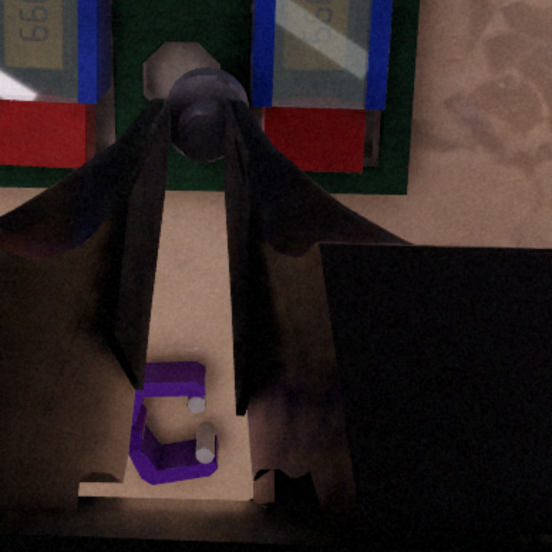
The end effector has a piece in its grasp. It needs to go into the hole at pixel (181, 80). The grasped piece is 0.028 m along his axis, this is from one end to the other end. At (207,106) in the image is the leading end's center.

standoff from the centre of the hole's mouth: 29.0 mm
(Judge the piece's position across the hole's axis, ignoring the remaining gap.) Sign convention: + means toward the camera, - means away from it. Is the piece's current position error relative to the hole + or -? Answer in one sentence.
The error is +.
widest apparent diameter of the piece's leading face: 82 px
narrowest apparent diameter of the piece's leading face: 80 px
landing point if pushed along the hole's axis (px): (210,80)
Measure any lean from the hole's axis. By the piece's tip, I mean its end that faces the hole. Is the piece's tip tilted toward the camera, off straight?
No.
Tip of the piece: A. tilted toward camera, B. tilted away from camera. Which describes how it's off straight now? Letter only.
B
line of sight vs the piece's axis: 16.5°
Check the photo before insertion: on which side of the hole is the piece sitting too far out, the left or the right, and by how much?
The right, 10.7 mm
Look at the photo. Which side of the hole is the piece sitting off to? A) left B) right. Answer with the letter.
B
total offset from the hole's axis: 11.0 mm
